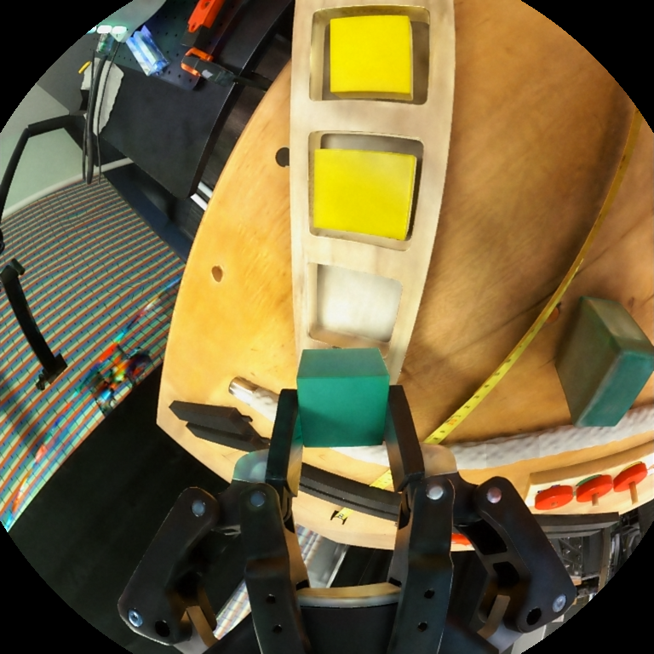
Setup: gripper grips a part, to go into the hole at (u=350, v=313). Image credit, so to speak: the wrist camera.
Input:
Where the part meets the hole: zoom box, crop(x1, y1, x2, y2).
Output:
crop(240, 270, 480, 510)
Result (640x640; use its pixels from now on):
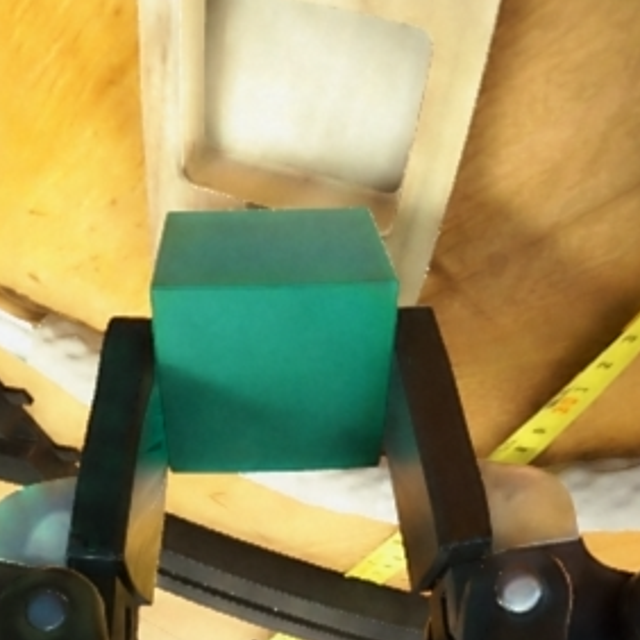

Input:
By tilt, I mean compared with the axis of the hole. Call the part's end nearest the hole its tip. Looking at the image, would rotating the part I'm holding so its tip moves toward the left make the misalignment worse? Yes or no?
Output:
Yes

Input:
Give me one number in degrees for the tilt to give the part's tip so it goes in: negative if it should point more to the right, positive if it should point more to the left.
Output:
-14°

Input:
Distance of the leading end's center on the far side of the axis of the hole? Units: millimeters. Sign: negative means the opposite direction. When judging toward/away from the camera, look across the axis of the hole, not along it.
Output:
+25.6

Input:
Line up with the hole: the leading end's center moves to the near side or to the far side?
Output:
near side
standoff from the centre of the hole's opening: 13.8 mm
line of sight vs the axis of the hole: 36°
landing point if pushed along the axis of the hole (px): (294, 246)

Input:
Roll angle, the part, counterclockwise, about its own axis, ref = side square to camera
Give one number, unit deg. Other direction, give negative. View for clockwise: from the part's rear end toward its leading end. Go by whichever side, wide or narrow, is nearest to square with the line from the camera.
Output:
-3
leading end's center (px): (269, 300)

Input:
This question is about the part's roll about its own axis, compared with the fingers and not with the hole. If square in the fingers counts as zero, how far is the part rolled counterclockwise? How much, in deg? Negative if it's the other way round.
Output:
-1

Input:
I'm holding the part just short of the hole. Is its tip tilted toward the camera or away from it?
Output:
Away from the camera.
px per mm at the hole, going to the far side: 5.2
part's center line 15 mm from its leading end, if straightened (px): (236, 368)
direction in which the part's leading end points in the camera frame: [0.01, -0.34, 0.94]
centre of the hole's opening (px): (292, 116)

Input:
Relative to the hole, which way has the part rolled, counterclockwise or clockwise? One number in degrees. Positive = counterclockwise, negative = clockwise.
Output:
+7

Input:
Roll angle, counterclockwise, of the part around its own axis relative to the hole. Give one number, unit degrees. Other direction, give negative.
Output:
+7
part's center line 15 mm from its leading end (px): (273, 353)
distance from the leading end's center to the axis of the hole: 27.5 mm
